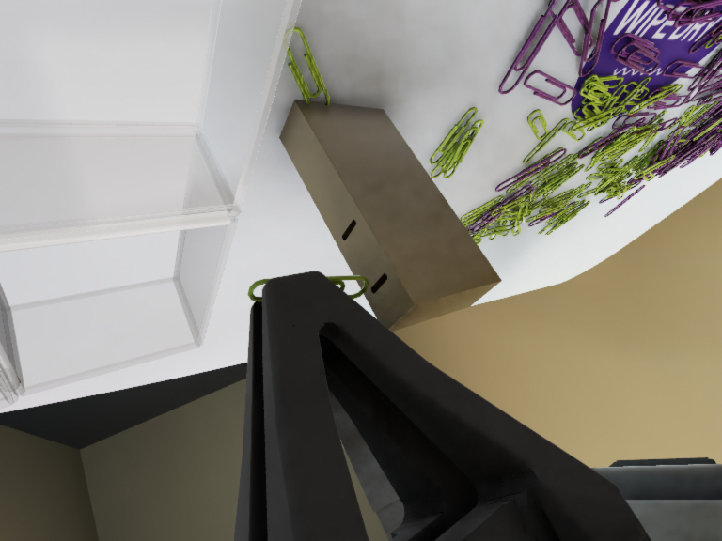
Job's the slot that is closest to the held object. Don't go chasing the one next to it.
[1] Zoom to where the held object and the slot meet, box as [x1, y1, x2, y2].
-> [310, 230, 410, 330]
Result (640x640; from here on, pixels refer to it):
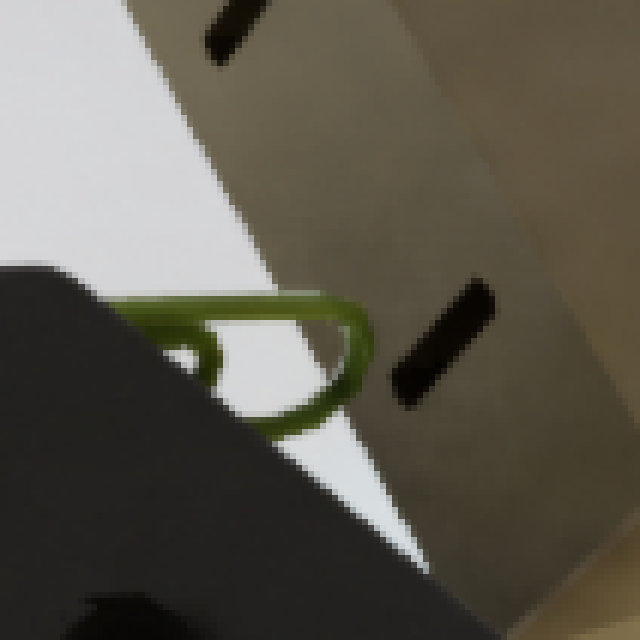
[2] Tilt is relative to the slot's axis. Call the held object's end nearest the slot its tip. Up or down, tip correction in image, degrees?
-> Up 7.5°
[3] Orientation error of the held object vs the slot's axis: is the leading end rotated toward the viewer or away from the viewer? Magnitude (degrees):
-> Toward, 2.6°
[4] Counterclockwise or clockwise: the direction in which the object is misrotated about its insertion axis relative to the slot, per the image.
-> counterclockwise
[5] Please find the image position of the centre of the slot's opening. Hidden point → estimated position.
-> (442, 344)
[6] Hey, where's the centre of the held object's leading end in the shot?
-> (367, 363)
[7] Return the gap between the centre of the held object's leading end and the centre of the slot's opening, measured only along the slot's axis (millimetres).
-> 4.4 mm
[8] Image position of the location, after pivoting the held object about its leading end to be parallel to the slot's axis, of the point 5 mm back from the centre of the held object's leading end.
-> (271, 384)
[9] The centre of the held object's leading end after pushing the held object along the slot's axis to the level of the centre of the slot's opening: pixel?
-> (445, 345)
